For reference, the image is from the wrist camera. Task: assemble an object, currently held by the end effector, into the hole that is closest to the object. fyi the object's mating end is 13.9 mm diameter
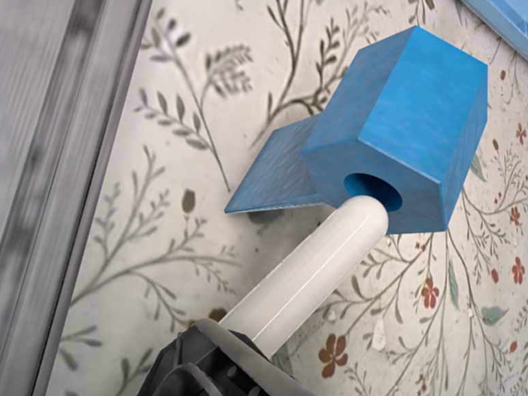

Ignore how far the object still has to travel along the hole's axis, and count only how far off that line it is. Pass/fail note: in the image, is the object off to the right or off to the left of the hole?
Off to the right
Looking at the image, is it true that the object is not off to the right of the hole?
No
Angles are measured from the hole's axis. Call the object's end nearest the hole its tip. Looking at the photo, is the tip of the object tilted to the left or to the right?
To the right.
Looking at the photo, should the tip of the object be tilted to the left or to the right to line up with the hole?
To the left.
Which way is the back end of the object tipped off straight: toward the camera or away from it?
The back end is tipped away from the camera.
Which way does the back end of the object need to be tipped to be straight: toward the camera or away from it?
The back end needs to be tipped toward the camera.
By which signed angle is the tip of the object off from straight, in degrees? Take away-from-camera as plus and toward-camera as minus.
-12°
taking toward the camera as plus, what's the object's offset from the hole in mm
+7.9 mm
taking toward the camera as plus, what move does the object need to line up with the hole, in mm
-7.9 mm
